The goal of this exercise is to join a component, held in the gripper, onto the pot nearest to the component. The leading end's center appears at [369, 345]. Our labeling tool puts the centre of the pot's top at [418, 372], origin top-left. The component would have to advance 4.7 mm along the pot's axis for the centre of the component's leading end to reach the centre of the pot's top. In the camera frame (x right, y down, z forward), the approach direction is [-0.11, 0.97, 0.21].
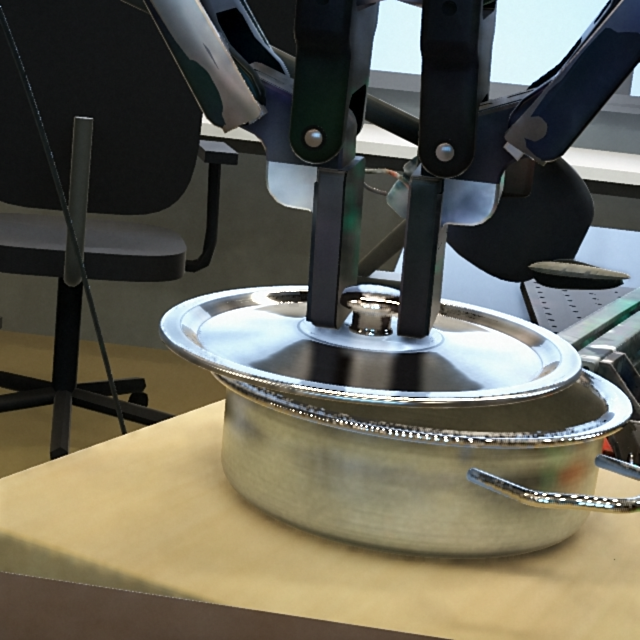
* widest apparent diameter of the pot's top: 428 px
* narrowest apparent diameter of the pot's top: 104 px
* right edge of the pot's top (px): [631, 398]
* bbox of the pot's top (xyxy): [206, 322, 630, 439]
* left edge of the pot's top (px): [208, 345]
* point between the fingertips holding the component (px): [374, 318]
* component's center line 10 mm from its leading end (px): [373, 304]
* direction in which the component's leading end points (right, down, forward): [-0.08, 0.97, 0.24]
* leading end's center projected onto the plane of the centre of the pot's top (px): [367, 364]
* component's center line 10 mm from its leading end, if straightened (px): [374, 304]
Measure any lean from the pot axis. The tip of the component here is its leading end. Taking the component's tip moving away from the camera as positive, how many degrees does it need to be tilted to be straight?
-2°
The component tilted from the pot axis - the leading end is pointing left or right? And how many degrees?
right, 1 degree
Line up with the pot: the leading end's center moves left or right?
right
